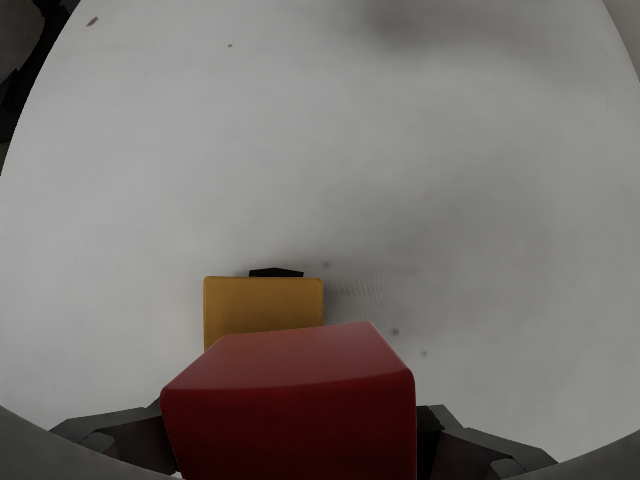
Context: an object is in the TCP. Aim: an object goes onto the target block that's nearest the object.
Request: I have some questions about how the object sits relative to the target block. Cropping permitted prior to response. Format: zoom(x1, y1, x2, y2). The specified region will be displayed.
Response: zoom(160, 180, 460, 480)
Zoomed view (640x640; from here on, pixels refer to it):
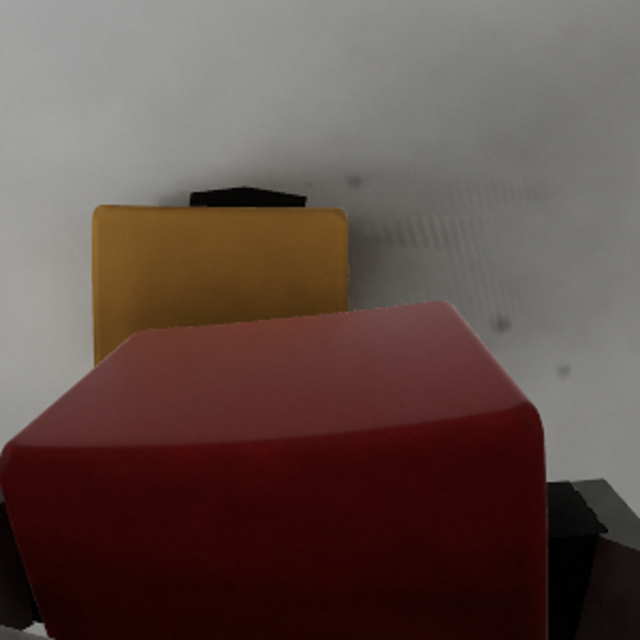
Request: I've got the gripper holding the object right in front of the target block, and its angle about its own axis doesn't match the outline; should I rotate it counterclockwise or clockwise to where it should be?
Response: Rotate it 7° clockwise.
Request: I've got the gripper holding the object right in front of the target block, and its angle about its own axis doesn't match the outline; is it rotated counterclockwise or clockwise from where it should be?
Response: It's rotated 7° counterclockwise from where it should be.
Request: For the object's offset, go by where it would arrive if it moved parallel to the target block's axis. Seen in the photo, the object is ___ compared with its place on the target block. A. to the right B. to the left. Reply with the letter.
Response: A
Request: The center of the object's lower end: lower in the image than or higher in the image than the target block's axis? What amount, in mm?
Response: 15.7 mm lower
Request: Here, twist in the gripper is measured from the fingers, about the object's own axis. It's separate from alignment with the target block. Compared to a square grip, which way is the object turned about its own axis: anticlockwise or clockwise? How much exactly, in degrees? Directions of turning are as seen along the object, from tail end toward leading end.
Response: 10° anticlockwise
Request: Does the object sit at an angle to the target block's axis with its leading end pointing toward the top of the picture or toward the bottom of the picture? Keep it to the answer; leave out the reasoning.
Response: up
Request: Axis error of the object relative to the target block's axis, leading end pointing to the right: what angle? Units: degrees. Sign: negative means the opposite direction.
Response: 10
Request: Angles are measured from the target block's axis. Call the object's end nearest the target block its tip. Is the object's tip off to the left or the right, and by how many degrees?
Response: The right, 10°
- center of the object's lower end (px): (309, 464)
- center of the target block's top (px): (221, 337)
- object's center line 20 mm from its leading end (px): (304, 530)
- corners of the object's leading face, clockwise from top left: (132, 328), (451, 295), (473, 569), (187, 594)
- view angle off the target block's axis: 10°
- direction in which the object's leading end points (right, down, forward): [-0.01, 0.04, 1.00]
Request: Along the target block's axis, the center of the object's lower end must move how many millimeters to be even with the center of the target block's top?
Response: Hard to tell when looking along the axis: about 14 to 28 mm. A look from the side would help.
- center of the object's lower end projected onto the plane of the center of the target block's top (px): (291, 418)
